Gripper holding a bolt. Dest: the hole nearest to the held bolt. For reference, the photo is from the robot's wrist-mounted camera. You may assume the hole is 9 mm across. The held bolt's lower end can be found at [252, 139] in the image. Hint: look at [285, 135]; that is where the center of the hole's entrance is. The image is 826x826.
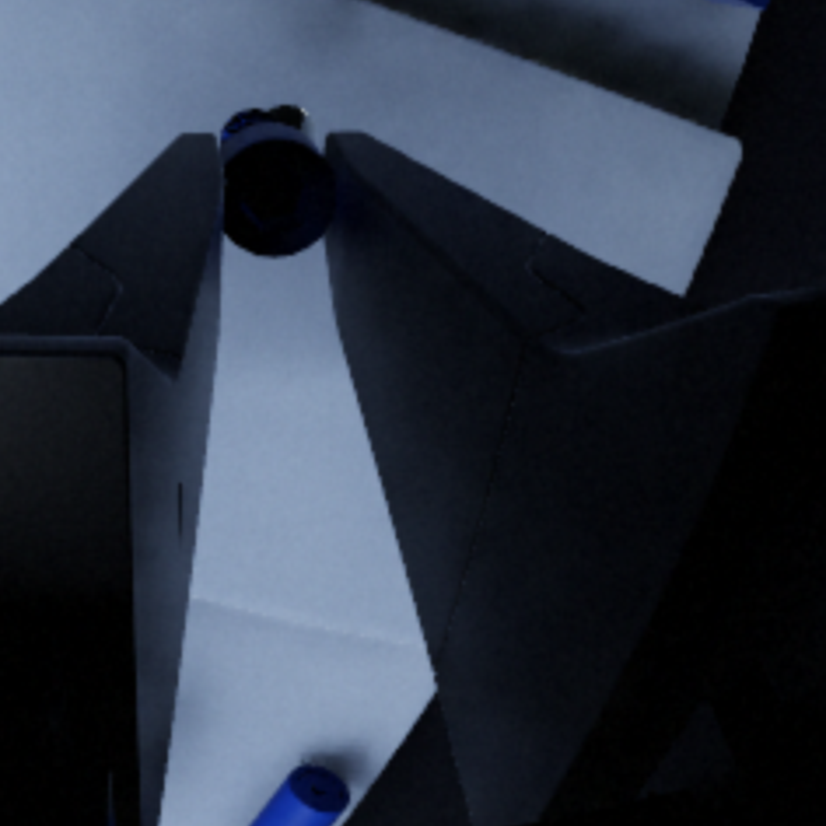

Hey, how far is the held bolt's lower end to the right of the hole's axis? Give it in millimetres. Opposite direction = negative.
-6.4
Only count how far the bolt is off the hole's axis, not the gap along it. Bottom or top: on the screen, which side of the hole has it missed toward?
top
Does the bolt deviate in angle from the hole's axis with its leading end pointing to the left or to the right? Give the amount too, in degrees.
left, 1°
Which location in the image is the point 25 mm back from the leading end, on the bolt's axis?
[273, 190]
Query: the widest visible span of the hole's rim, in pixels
61 px
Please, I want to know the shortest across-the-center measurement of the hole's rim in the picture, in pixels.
59 px
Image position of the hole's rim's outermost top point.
[286, 105]
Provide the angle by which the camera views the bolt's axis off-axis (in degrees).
14°
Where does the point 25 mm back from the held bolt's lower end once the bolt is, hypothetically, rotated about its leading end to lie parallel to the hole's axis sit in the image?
[270, 190]
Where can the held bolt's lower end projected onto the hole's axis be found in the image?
[300, 164]
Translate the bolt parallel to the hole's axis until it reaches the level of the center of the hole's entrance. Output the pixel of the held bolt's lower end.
[242, 113]
